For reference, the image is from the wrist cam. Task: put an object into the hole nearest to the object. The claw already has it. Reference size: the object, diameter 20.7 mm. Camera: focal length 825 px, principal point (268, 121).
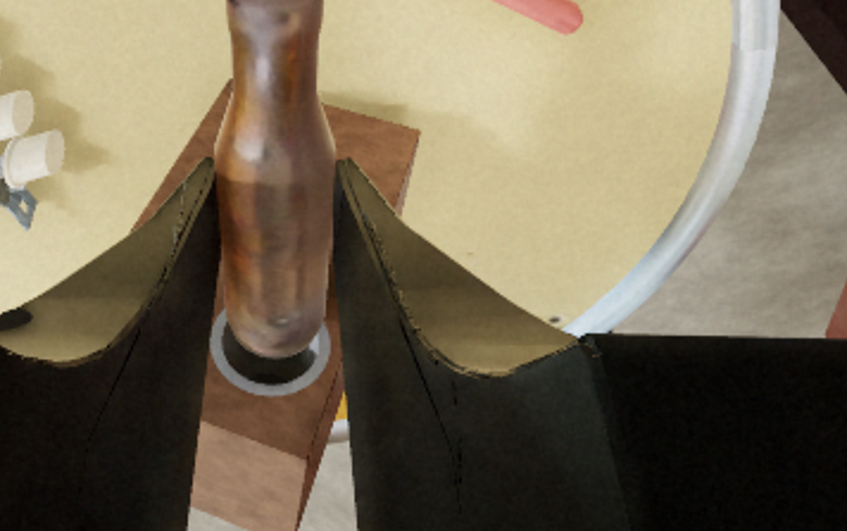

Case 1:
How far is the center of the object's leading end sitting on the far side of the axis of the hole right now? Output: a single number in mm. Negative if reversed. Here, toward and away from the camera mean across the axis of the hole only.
-2
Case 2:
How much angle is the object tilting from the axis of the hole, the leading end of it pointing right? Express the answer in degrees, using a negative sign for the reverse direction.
+3
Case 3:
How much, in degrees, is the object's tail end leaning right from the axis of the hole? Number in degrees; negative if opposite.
-3
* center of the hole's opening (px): (270, 341)
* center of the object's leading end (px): (275, 324)
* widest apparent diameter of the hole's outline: 97 px
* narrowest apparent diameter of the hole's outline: 84 px
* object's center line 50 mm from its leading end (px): (275, 153)
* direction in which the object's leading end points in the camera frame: [0.01, 0.75, 0.67]
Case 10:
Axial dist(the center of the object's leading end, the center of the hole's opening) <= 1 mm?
no
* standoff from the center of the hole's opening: 10 mm
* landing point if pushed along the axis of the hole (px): (273, 349)
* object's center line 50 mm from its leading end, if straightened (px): (290, 156)
